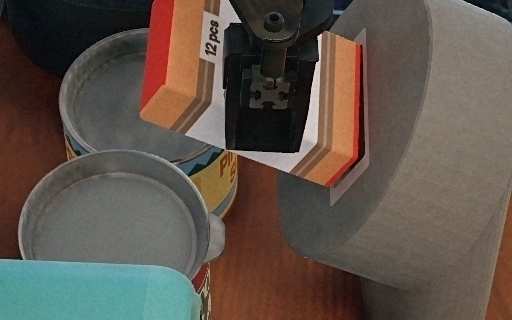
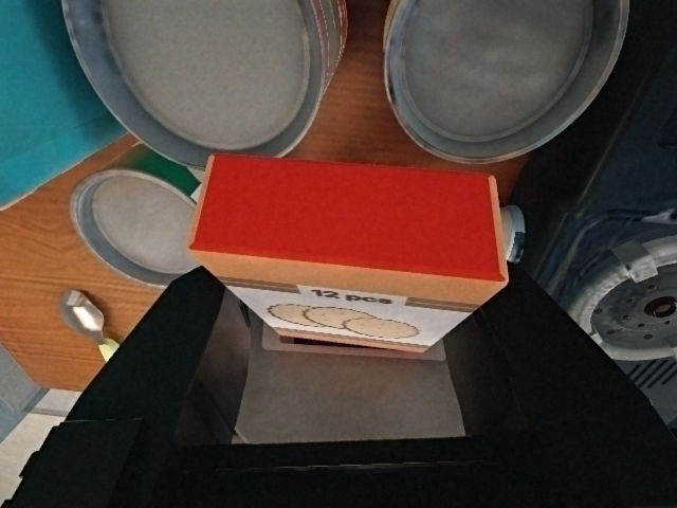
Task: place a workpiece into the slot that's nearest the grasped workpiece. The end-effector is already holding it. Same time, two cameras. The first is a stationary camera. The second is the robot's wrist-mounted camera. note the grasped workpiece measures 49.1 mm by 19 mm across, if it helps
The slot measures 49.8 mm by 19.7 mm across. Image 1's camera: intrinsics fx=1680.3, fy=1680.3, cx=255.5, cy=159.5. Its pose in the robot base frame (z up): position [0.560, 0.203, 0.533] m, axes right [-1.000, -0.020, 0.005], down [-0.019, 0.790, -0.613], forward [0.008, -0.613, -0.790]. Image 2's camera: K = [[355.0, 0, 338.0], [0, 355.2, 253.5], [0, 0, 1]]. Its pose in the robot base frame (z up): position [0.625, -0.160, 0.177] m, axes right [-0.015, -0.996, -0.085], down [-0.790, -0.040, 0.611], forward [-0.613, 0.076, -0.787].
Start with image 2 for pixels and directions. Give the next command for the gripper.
Roll the workpiece 3.6° counterclockwise, as seen from its tail end. Then push it straight in.
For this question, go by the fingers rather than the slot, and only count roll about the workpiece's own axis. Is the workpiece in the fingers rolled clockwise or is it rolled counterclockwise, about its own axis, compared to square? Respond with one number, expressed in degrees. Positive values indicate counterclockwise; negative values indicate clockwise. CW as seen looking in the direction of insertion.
-9.4
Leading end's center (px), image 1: (345, 115)
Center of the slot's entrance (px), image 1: (348, 115)
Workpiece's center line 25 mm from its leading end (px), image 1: (281, 90)
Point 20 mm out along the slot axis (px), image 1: (296, 95)
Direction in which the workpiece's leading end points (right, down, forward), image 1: [0.87, 0.32, 0.38]
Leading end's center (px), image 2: (351, 316)
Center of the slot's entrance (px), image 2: (351, 317)
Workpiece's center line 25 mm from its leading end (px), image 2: (349, 294)
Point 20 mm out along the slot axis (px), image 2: (350, 301)
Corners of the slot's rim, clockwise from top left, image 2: (283, 286), (425, 293), (426, 352), (276, 342)
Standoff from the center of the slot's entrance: 0.7 mm
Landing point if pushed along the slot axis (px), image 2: (351, 316)
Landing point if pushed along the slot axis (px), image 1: (347, 116)
